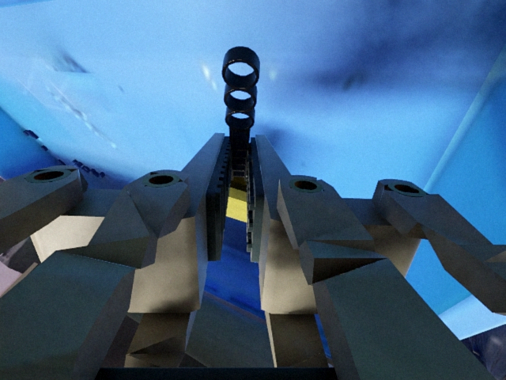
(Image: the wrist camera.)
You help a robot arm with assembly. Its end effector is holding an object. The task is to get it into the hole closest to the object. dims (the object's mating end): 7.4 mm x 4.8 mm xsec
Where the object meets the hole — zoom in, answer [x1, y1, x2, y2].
[190, 110, 290, 210]
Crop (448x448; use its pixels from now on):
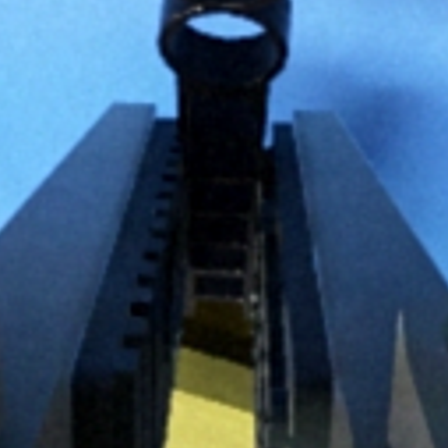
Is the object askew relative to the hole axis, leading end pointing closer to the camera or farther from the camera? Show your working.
Leading end at (219, 298)
30 mm back along its center line: (222, 147)
If it were straight, that would be at (223, 160)
The difference has a component of 12.9 px farther from the camera
At about 10.08 px/mm, that's 12.9 / 10.08 = 1.3 mm
Its rear end leans asin(1.3 / 30) = 2° that way, so its leading end points closer to the camera
Final answer: closer
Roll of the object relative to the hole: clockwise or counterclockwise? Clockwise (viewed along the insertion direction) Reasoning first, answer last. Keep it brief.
Across its leading end, its midline runs from (187, 295) to (252, 300)
Matched to the hole, that would run from (188, 288) to (251, 307)
So it's rolled about 14° counterclockwise
Final answer: counterclockwise
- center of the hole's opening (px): (216, 314)
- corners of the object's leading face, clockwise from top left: (189, 276), (253, 281), (251, 319), (185, 315)
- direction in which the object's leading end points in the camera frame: [-0.06, 0.38, 0.92]
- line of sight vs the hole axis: 22°
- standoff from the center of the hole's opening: 3.6 mm
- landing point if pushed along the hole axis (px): (219, 310)
